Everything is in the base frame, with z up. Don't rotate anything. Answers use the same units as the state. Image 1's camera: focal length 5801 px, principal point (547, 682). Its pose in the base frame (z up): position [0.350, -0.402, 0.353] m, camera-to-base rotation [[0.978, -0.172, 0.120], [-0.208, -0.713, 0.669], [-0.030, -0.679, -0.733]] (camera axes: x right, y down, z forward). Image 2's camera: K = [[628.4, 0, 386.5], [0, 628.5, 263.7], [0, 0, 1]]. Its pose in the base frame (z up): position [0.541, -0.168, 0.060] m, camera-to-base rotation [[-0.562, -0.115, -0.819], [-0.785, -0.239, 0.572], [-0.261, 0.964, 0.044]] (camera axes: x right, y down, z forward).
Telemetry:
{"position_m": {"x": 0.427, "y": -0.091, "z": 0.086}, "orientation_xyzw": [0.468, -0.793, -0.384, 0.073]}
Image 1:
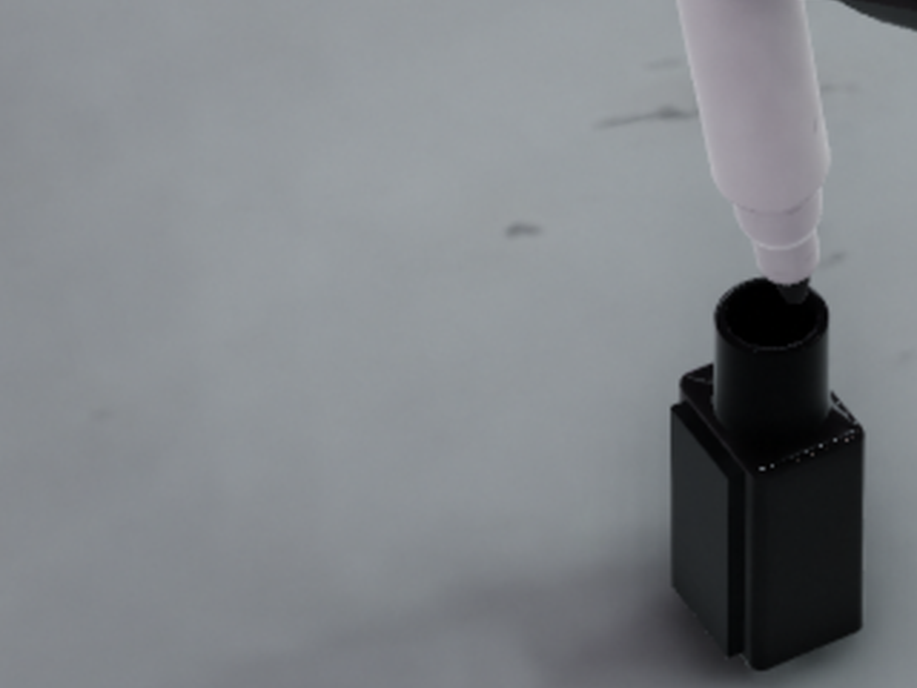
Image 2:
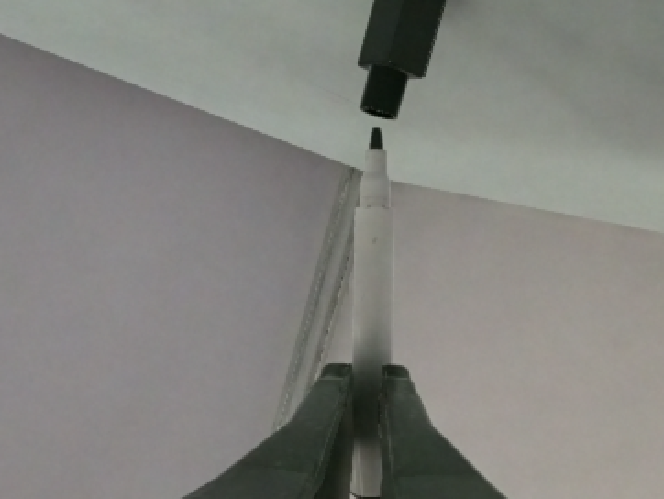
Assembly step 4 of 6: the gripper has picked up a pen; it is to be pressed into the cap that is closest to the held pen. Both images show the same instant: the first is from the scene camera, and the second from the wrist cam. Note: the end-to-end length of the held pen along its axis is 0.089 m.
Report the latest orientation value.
[0.468, -0.793, -0.384, 0.073]
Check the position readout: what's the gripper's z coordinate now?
0.086 m
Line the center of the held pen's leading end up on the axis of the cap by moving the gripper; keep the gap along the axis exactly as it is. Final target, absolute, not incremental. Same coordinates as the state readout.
{"x": 0.425, "y": -0.089, "z": 0.086}
